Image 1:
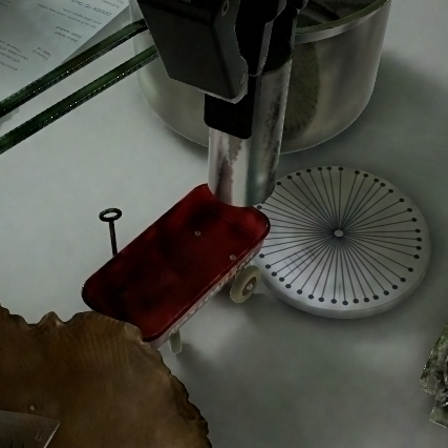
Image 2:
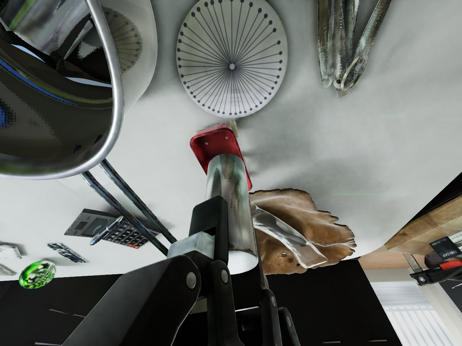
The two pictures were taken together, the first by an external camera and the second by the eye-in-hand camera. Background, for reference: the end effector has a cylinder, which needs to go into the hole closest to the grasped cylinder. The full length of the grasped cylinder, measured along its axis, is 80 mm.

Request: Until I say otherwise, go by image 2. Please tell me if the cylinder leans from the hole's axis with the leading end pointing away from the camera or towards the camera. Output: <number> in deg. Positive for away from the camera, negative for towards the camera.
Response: 2
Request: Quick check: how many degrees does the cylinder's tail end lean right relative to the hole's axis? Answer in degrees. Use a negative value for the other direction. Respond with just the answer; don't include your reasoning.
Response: 1
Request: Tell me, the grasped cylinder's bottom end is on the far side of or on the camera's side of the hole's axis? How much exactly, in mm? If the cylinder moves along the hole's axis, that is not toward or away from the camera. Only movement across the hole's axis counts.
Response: Camera's side, 33.4 mm
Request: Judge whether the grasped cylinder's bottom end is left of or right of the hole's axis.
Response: Right
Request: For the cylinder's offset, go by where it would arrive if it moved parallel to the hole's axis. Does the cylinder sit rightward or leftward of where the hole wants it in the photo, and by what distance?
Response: Rightward, 2.1 mm
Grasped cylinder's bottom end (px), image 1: (241, 181)
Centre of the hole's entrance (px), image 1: (179, 255)
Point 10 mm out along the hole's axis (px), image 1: (178, 243)
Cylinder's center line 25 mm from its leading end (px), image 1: (244, 144)
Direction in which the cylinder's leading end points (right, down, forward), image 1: [-0.07, 0.64, 0.77]
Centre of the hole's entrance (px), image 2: (224, 168)
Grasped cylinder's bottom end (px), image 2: (226, 168)
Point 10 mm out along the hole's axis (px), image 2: (224, 174)
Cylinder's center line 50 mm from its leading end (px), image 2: (227, 216)
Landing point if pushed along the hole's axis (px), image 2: (226, 144)
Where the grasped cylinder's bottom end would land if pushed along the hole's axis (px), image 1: (239, 232)
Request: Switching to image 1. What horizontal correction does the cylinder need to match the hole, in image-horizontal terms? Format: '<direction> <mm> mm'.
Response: left 29.9 mm
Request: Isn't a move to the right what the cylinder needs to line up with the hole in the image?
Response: No
